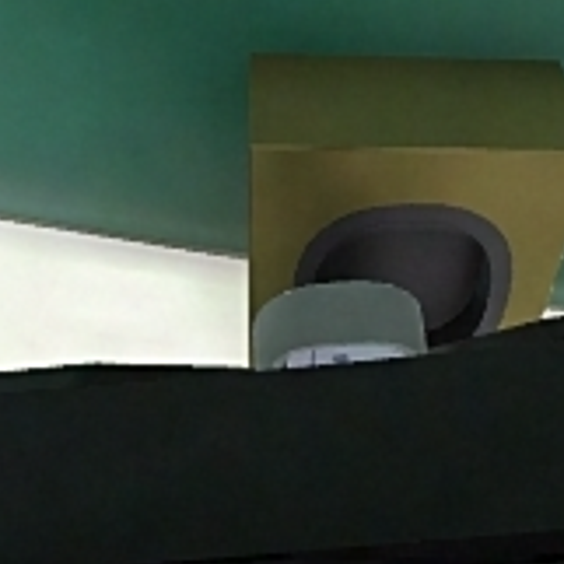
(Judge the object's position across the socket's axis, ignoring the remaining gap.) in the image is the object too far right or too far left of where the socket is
too far left
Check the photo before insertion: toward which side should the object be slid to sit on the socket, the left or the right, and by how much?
The right, 10.5 mm
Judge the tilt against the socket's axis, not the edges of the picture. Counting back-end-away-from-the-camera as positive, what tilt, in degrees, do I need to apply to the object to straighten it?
-17 degrees
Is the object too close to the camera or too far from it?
Too close
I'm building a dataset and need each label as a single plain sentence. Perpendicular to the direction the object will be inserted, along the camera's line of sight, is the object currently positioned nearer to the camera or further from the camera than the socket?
It is positioned nearer to the camera.
